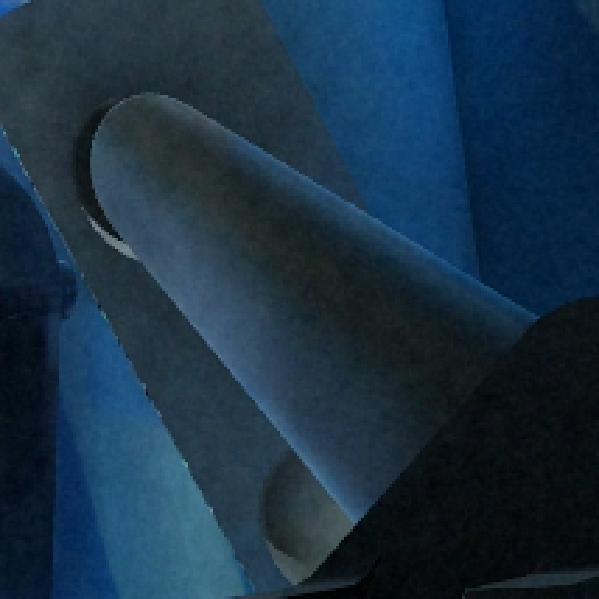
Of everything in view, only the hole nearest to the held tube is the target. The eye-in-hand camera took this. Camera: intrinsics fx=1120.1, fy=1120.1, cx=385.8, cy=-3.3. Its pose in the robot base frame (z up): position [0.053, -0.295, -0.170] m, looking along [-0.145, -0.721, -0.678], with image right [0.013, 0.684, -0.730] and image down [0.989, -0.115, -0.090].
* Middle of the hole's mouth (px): (146, 180)
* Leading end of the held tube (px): (166, 179)
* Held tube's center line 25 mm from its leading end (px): (205, 213)
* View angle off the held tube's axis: 19 deg

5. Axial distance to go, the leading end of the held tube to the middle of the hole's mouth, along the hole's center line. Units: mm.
Unclear from nearly end-on: roughly 1 to 25 mm. A look from the side would settle it.
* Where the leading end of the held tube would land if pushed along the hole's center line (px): (155, 170)

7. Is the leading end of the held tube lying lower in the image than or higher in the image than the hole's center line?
Higher

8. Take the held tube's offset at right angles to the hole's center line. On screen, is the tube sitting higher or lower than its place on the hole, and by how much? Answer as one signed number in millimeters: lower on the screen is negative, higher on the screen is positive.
+1.8 mm

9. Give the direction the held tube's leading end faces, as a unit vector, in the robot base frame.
[-0.20, -0.93, -0.30]

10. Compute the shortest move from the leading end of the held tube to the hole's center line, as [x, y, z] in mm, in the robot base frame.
[1.8, -0.8, 1.4]

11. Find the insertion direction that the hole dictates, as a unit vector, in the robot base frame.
[-0.09, -0.90, -0.42]

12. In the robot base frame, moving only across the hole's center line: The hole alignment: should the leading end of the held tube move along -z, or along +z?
+z

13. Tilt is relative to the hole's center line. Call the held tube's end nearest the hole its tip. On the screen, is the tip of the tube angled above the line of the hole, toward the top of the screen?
Yes

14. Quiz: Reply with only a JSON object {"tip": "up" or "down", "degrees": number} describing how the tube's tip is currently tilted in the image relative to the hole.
{"tip": "up", "degrees": 7}

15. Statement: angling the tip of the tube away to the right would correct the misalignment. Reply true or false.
true

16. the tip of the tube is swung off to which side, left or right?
left
